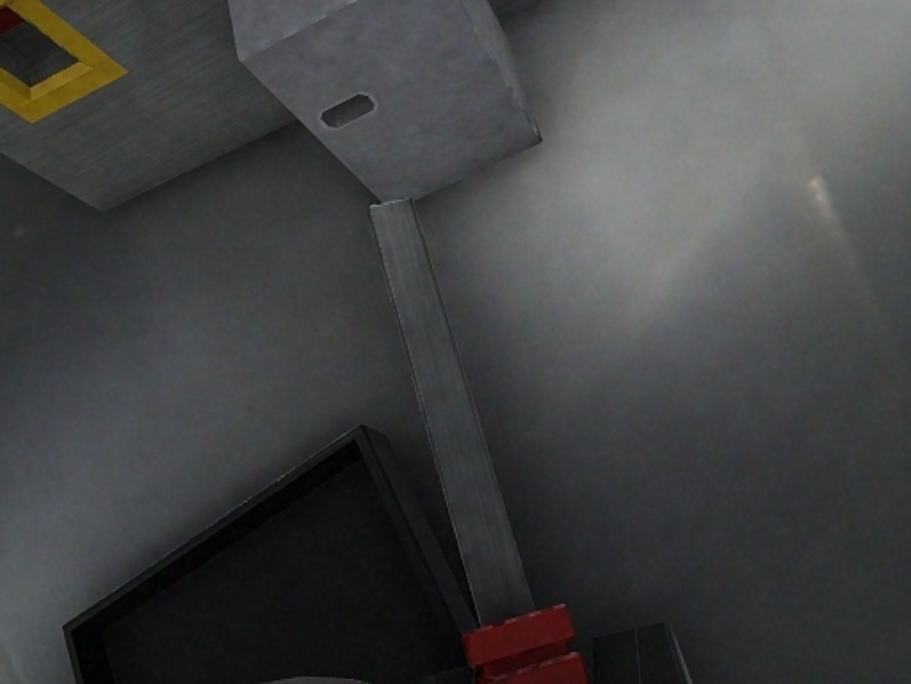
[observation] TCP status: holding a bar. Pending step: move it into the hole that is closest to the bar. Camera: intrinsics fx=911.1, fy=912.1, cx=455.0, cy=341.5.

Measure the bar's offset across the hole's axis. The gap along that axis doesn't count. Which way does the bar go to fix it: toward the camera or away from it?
Toward the camera, 2.5 mm.
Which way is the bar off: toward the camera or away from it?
Away from the camera, 2.5 mm.
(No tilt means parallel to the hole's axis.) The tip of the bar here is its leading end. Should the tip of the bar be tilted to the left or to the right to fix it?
The tip should be tilted to the right.
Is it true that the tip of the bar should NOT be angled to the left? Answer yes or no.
yes
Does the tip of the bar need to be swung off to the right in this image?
Yes.
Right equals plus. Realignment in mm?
-3.9 mm
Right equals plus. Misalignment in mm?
3.9 mm
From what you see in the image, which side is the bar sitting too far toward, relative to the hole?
The right
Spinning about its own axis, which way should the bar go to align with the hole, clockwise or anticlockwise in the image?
It should go anticlockwise.
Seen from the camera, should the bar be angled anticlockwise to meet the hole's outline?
Yes
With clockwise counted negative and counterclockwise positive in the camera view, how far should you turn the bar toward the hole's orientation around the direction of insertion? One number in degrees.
+23.4°
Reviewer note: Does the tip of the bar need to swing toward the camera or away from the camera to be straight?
The tip needs to swing 7.0° away from the camera.
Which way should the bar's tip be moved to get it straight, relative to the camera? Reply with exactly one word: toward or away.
away
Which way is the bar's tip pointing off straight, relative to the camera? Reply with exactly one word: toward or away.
toward
